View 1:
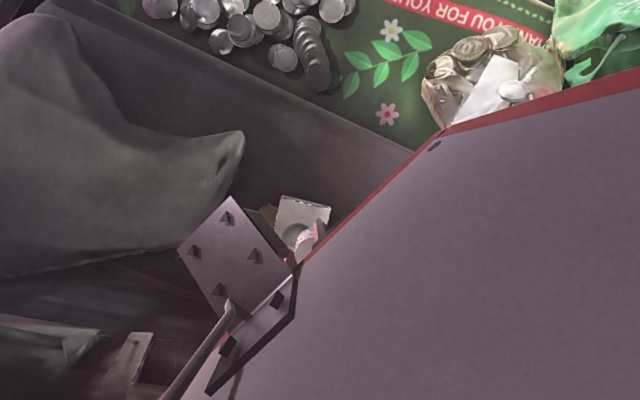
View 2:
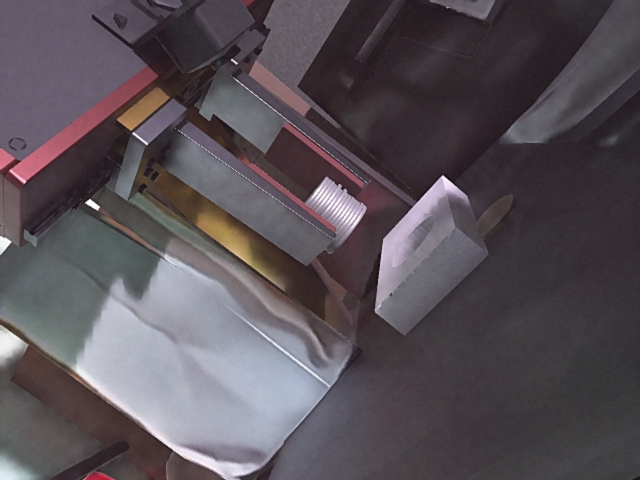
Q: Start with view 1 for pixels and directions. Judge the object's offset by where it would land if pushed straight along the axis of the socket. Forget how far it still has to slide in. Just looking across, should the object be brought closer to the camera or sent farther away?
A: farther away
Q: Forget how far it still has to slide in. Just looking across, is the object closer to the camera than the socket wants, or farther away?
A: closer
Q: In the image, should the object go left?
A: Yes
